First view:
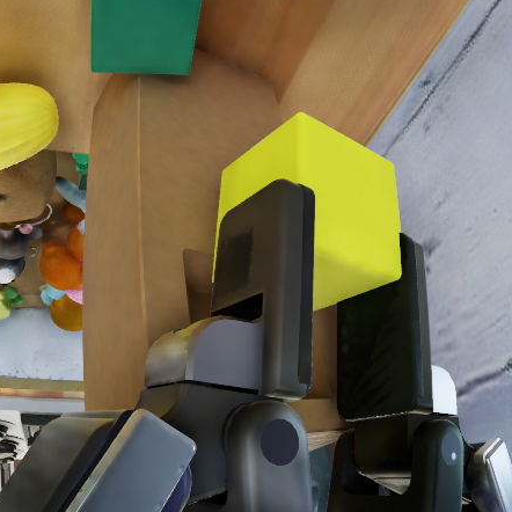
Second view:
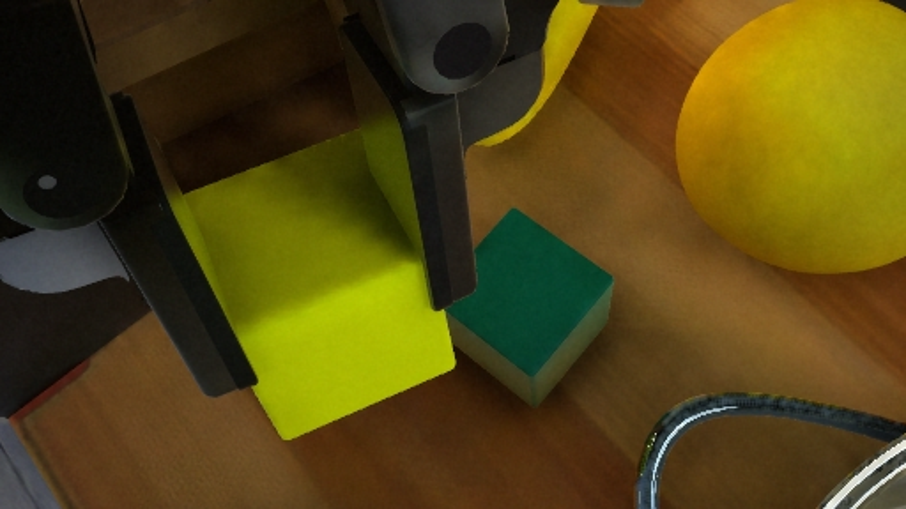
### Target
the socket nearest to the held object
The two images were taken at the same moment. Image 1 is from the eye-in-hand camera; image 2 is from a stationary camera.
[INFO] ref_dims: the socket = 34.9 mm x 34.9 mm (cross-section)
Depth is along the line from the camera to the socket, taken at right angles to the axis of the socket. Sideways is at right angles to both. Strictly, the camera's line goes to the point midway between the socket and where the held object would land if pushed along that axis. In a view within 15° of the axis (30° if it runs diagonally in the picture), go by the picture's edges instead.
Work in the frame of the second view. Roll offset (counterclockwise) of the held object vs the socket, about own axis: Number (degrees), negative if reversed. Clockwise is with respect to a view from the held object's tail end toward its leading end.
-5

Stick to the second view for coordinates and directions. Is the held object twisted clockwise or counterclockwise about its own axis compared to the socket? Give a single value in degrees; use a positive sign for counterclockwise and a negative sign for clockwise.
-5

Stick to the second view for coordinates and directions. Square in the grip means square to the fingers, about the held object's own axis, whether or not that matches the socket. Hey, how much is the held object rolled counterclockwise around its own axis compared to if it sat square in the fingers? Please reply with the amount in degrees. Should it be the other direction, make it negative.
1

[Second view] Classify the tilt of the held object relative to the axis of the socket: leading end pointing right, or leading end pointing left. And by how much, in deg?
right, 1 degree

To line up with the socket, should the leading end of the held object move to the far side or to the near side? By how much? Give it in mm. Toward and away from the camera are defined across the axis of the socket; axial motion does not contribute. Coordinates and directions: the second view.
near side, 19 mm

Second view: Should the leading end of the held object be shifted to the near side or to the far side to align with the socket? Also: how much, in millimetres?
near side, 19 mm

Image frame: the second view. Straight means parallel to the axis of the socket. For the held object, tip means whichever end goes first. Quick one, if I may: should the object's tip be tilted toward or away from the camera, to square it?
Toward

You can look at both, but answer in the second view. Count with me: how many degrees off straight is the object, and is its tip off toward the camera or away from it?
13 degrees, away from the camera.
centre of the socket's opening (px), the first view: [258, 326]
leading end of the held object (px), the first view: [267, 242]
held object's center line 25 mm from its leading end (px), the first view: [340, 203]
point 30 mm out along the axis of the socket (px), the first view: [346, 258]
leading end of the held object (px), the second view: [296, 221]
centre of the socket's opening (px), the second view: [258, 121]
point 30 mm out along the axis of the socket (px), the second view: [336, 288]
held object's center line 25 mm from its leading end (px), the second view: [344, 335]
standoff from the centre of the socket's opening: 7 mm
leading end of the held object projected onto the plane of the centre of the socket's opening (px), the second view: [281, 190]
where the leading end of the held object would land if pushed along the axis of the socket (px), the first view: [251, 256]

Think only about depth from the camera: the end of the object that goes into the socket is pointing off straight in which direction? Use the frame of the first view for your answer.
Away from the camera

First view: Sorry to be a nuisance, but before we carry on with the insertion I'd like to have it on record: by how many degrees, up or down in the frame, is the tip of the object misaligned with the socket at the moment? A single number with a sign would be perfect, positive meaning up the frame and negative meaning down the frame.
+11°

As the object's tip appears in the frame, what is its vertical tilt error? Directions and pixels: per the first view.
Tip tilted up
